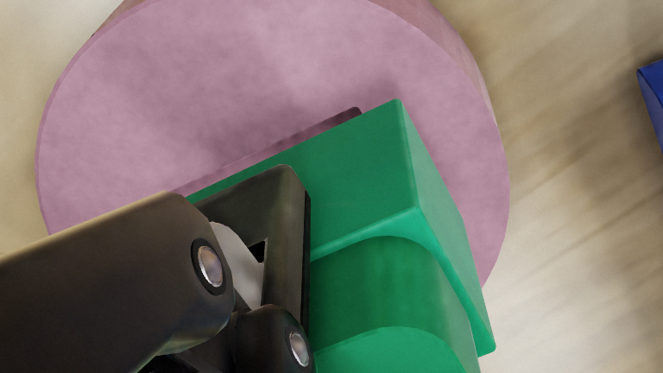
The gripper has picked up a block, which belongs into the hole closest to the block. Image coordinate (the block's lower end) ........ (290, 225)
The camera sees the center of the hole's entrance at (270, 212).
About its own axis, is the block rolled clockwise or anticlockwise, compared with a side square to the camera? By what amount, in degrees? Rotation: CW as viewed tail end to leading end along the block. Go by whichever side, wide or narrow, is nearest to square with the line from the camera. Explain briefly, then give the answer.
Across its leading end, its midline runs from (160, 282) to (433, 161)
Square to the camera, that would run from (133, 212) to (444, 237)
So it's rolled about 33° anticlockwise
So: 33° anticlockwise

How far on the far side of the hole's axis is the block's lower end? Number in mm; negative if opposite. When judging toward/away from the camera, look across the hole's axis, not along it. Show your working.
Leading end at (290, 225), hole at (270, 212)
Gap along the axis ≈ 27.1 mm
Pushed straight in, it lands at (301, 159)
Its miss has a component of 57.8 px nearer to the camera
Scale that way ≈ 3.61 px/mm
Offset = 57.8 / 3.61 = 16.0 mm
So: -16.0

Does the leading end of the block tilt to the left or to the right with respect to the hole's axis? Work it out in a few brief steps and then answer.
Leading end at (290, 225)
10 mm back along its center line: (288, 254)
If it were straight, that would be at (285, 254)
The difference has a component of 2.7 px to the right
At about 5.25 px/mm, that's 2.7 / 5.25 = 0.5 mm
Its tail end leans asin(0.5 / 10) = 3° that way, so its leading end points to the left
So: Left

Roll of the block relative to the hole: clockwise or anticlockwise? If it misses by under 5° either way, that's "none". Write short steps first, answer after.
Across its leading end, its midline runs from (160, 282) to (433, 161)
Matched to the hole, that would run from (161, 283) to (432, 160)
So it's rolled about 0°
So: none
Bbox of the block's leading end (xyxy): [117, 96, 464, 332]
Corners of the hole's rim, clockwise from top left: (125, 211), (357, 105), (418, 213), (196, 303)
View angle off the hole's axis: 34°
